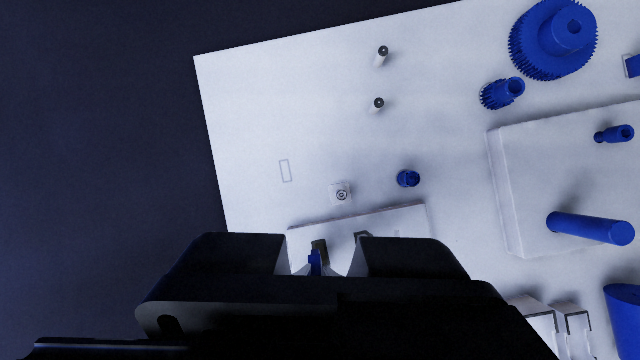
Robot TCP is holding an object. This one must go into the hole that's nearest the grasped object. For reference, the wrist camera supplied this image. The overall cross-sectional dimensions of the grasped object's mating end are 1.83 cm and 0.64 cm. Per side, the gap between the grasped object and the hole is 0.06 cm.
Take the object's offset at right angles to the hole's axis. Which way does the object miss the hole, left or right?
left

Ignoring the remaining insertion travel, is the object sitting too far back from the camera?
Yes.

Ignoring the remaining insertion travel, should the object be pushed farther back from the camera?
No.

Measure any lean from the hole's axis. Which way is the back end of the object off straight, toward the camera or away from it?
Away from the camera, by 11.7°.

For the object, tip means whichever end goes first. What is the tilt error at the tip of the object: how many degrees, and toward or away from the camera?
11.7° toward the camera

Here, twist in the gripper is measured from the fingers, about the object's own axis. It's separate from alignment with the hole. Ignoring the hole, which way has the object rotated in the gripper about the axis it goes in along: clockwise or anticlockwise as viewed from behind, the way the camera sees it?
anticlockwise

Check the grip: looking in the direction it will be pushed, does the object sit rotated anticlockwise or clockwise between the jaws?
It sits rotated anticlockwise between the jaws.

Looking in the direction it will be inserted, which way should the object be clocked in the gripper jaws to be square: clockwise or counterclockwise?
Clockwise
